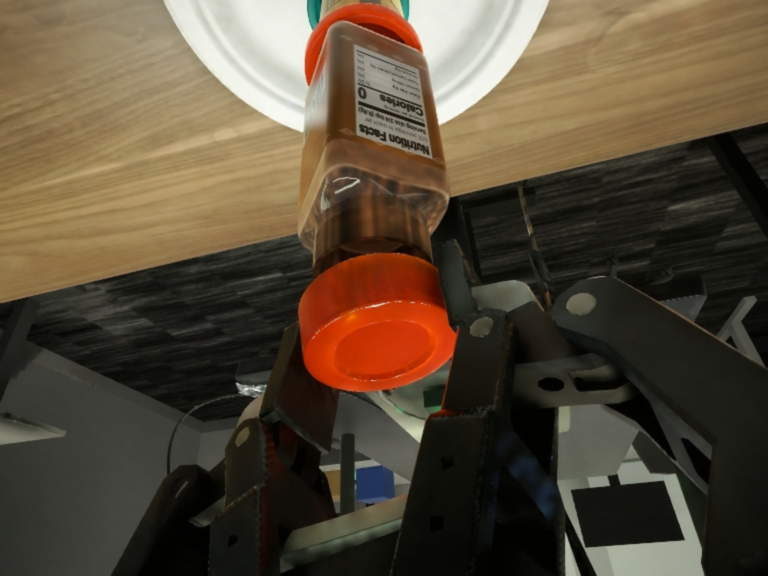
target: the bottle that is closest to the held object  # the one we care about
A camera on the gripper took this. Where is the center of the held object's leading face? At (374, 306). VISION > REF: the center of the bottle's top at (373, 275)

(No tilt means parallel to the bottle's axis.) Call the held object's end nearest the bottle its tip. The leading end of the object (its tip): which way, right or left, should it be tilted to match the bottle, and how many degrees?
Right, 7°

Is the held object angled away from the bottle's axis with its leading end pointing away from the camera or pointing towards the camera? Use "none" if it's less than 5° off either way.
Away

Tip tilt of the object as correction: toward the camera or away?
As correction, the tip should be tilted 8° toward the camera.

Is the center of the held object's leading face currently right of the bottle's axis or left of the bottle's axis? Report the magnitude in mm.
0 mm

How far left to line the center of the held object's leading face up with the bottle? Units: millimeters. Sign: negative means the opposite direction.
0

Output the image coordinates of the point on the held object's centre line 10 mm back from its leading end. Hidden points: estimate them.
(380, 334)

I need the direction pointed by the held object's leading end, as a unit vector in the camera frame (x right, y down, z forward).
[-0.17, -0.74, 0.64]

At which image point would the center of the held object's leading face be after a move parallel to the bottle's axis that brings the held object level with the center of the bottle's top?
(373, 275)
